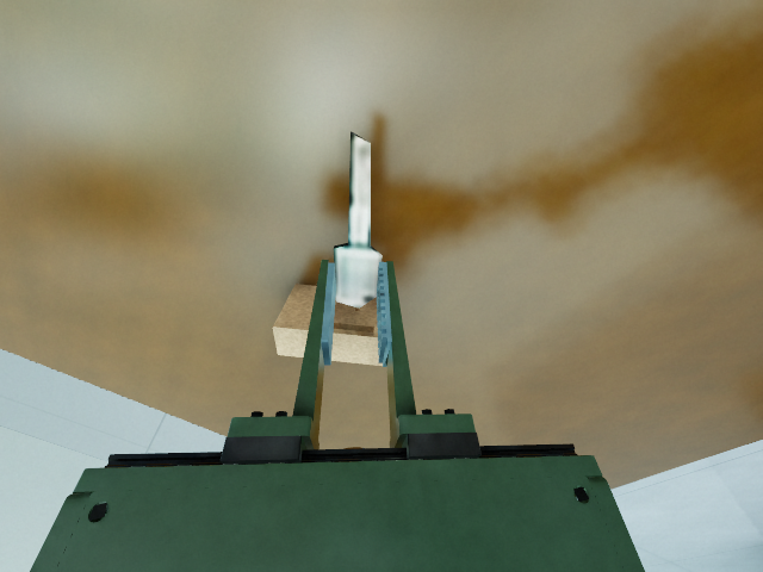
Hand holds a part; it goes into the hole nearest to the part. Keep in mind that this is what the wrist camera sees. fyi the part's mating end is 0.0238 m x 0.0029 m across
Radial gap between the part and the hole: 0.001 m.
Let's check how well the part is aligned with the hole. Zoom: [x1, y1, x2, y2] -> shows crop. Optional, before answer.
[270, 170, 480, 380]
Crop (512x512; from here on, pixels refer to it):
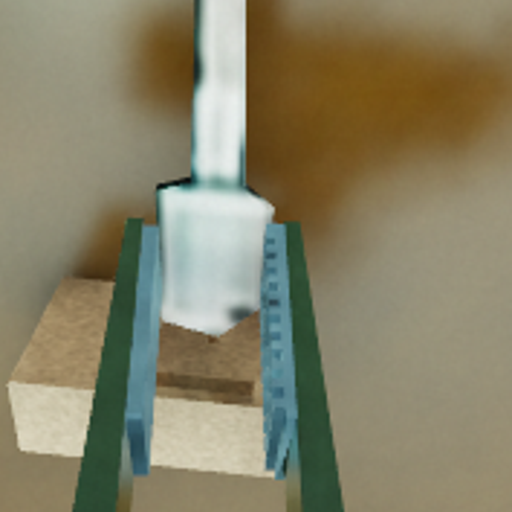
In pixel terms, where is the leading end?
(211, 332)
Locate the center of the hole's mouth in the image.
(202, 383)
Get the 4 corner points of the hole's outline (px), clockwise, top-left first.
(153, 371), (254, 382), (252, 395), (149, 385)
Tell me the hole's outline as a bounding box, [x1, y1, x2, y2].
[149, 371, 254, 395]
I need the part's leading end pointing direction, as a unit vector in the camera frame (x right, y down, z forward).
[-0.06, 0.81, 0.59]
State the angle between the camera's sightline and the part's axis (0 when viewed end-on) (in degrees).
50
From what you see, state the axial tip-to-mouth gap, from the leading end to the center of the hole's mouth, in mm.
17
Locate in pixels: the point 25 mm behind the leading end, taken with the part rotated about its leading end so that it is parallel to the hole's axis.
(212, 243)
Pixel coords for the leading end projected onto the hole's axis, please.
(202, 331)
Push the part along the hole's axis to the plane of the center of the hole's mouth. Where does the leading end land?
(210, 384)
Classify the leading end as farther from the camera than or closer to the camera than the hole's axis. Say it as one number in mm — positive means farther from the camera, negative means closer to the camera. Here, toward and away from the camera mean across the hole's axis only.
0
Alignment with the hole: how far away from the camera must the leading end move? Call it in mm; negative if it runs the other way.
0
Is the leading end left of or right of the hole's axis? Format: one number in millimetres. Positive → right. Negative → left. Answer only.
2
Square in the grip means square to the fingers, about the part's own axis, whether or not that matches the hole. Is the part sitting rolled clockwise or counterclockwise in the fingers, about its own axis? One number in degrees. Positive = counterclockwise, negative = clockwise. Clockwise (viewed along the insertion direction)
-5
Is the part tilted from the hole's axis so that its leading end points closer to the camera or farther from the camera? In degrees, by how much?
0°
